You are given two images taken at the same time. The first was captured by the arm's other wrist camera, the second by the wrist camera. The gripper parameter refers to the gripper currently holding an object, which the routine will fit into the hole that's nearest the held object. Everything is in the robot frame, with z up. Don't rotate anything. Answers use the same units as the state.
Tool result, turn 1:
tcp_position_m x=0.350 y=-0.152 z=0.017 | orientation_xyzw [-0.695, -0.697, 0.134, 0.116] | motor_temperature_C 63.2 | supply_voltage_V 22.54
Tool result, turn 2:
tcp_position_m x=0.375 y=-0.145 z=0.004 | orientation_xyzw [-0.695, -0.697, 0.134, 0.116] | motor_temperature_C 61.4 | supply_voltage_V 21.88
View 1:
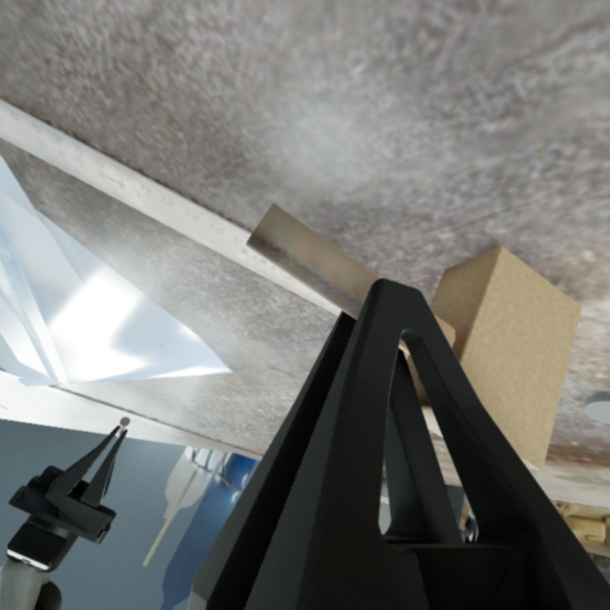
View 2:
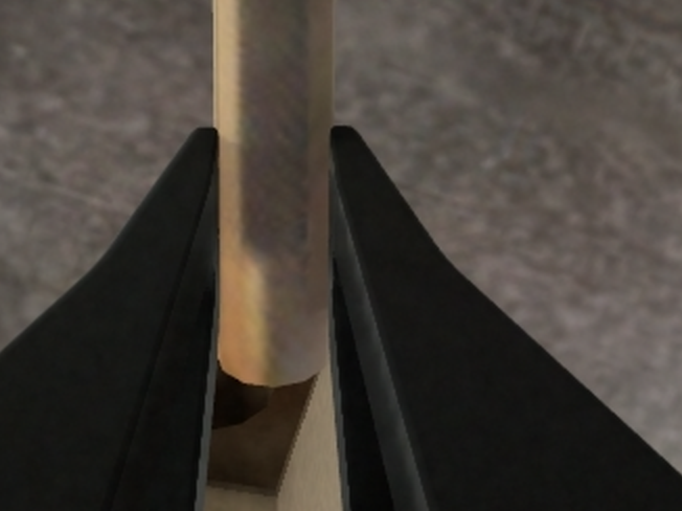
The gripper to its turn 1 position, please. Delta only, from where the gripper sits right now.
x=-0.025 y=-0.007 z=0.013
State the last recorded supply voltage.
21.88 V
